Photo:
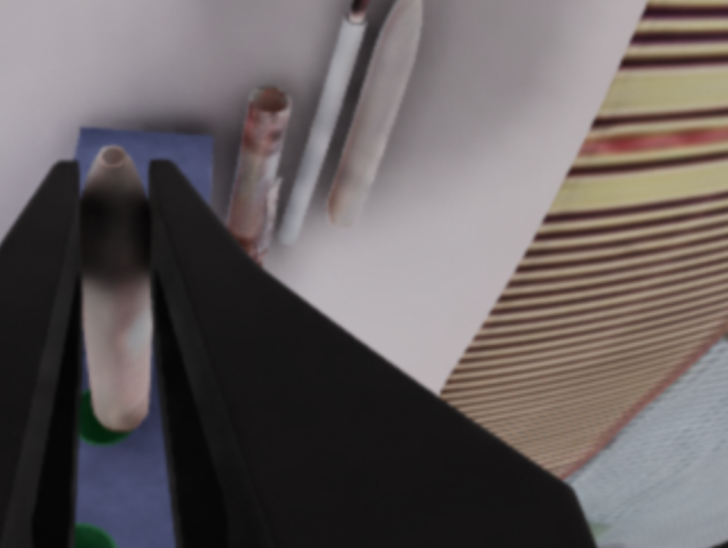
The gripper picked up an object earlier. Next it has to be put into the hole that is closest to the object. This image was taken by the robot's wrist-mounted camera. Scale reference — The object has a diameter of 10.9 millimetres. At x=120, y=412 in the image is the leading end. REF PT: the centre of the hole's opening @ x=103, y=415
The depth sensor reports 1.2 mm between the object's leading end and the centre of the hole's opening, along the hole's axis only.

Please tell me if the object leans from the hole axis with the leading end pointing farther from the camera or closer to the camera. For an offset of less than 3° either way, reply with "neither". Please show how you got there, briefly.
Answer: Leading end at x=120, y=412
50 mm back along its center line: x=117, y=299
If it were straight, that would be at x=115, y=279
The difference has a component of 19.2 px closer to the camera
At about 5.33 px/mm, that's 19.2 / 5.33 = 3.6 mm
Its tail end leans asin(3.6 / 50) = 4° that way, so its leading end points farther from the camera
Final answer: Farther

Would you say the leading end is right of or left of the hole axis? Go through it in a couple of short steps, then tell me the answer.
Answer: Leading end at x=120, y=412, hole at x=103, y=415
Gap along the axis ≈ 1.2 mm
Pushed straight in, it lands at x=121, y=414
Its miss has a component of 18.1 px right
Scale that way ≈ 4.98 px/mm
Offset = 18.1 / 4.98 = 3.6 mm
Final answer: Right

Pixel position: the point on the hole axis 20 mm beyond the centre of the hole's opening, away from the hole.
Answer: x=99, y=371

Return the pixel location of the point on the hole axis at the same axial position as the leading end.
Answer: x=102, y=413

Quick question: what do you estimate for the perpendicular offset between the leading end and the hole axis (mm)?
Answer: 3.6 mm
